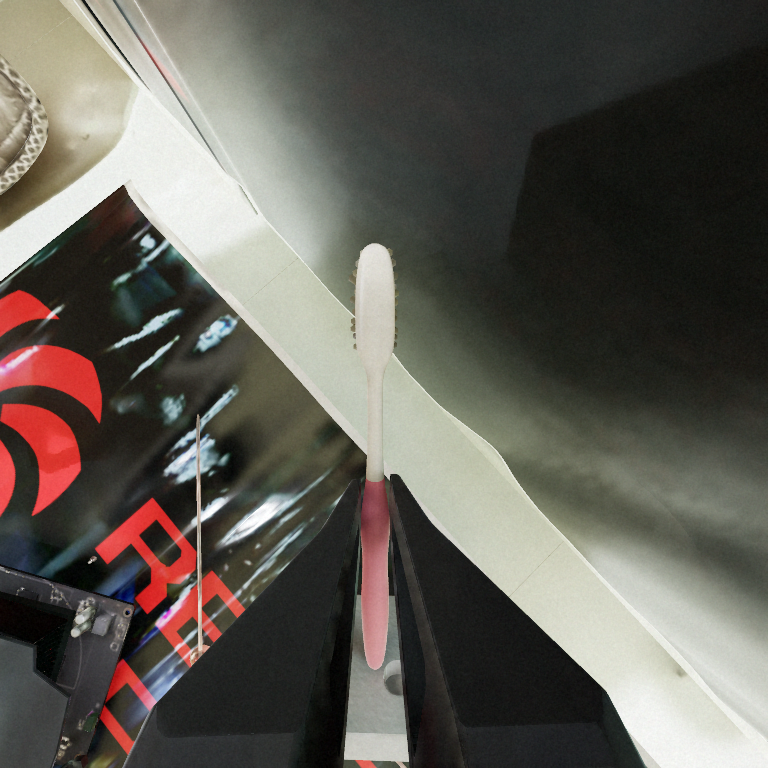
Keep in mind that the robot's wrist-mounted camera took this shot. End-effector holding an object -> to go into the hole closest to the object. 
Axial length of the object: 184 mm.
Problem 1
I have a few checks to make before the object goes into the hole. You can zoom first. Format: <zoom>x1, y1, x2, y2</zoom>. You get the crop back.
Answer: <zoom>320, 620, 440, 740</zoom>
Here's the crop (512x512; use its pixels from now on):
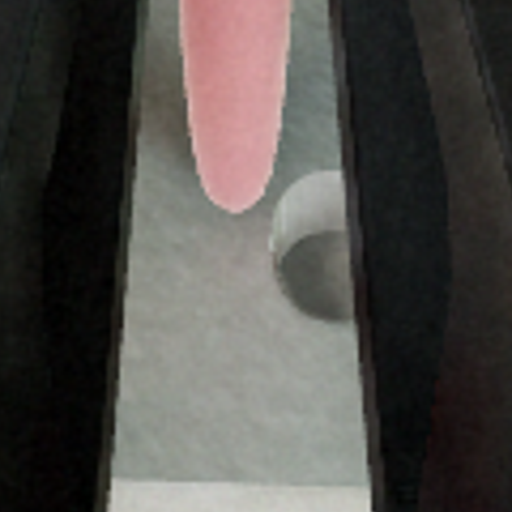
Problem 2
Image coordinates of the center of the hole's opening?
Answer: (335, 243)
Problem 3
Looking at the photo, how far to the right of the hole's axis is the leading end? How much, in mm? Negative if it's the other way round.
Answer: -11.3
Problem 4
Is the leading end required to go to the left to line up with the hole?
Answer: no
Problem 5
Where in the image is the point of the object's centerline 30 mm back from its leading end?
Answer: (234, 25)
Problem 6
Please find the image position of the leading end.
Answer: (235, 198)
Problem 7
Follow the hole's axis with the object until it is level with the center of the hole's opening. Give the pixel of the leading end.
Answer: (235, 211)
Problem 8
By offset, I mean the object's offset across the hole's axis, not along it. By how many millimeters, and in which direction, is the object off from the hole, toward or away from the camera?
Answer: 2.7 mm away from the camera
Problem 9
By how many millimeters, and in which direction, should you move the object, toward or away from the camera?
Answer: 2.7 mm toward the camera
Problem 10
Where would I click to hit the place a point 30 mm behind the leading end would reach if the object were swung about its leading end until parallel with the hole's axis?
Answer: (232, 19)
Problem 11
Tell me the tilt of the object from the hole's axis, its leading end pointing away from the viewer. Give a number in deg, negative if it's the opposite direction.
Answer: 1
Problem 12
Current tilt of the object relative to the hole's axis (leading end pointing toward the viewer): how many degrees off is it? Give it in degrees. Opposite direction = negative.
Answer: -1
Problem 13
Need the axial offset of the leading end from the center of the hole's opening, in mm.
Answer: 2.4 mm
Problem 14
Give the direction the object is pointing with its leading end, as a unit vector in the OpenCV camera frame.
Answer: [-0.01, 0.94, 0.35]
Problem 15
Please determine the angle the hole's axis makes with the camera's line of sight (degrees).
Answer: 26 degrees
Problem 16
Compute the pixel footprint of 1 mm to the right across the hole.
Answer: 9.0
